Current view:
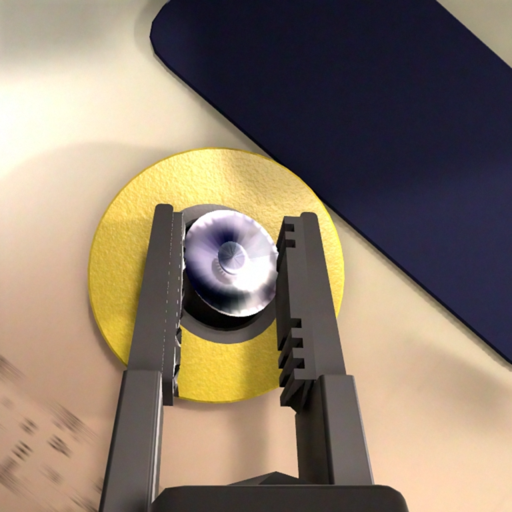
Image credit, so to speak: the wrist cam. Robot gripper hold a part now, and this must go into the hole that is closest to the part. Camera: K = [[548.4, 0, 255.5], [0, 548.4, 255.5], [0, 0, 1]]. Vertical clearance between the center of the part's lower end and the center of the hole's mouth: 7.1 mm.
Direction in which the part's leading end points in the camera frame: [-0.10, 0.08, 0.99]
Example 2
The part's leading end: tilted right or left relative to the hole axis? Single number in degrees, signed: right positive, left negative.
0
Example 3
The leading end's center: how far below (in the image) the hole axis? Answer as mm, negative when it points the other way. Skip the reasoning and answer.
-1
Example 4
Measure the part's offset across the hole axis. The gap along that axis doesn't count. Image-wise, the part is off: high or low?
High
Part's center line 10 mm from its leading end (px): (234, 264)
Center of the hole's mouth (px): (219, 273)
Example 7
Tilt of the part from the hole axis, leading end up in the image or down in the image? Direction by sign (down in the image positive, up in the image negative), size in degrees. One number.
1
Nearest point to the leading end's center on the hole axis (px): (220, 272)
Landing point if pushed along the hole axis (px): (230, 268)
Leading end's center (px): (232, 267)
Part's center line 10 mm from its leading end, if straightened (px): (234, 265)
